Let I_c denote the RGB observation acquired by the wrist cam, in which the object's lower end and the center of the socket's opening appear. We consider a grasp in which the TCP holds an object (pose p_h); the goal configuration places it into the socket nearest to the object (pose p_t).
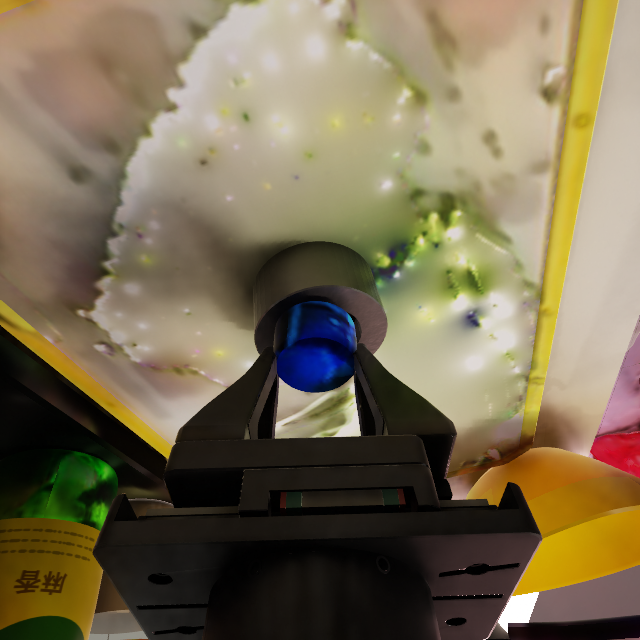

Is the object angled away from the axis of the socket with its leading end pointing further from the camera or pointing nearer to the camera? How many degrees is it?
further, 6.5°

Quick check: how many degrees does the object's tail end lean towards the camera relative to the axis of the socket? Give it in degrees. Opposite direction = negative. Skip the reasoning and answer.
6.5

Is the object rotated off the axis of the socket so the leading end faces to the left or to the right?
right

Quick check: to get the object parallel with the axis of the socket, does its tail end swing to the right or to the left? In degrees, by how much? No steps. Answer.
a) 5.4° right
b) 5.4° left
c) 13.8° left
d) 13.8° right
a

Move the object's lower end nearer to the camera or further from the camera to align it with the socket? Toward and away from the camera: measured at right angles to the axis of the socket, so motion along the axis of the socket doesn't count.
further

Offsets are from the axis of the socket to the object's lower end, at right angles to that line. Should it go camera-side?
No.

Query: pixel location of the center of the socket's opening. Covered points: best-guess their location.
[322, 337]

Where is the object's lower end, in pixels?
[315, 333]

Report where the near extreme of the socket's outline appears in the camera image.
[317, 308]

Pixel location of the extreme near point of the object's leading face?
[309, 301]

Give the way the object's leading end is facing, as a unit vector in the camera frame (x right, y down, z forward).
[-0.02, -0.64, 0.77]

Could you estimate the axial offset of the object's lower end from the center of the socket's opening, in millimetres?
5.7 mm

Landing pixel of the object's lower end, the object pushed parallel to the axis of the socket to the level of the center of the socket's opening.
[313, 324]

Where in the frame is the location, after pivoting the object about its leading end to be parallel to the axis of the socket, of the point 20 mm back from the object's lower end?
[320, 367]
